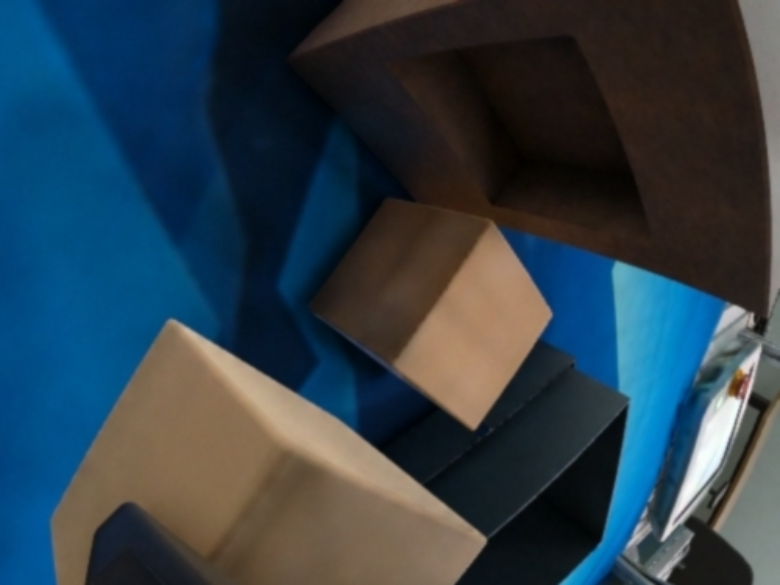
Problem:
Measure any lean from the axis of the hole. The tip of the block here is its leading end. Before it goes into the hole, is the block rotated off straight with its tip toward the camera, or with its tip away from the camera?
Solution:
It's rotated with its tip away from the camera.
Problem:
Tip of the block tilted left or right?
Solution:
Left
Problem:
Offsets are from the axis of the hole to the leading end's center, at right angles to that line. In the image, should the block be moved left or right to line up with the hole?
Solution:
Left
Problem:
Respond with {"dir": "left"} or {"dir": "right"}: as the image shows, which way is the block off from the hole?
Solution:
{"dir": "right"}
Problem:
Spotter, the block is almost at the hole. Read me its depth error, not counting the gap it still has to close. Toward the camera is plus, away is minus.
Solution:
+16.8 mm
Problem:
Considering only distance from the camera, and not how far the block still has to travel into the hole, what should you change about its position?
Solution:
Move it farther from the camera
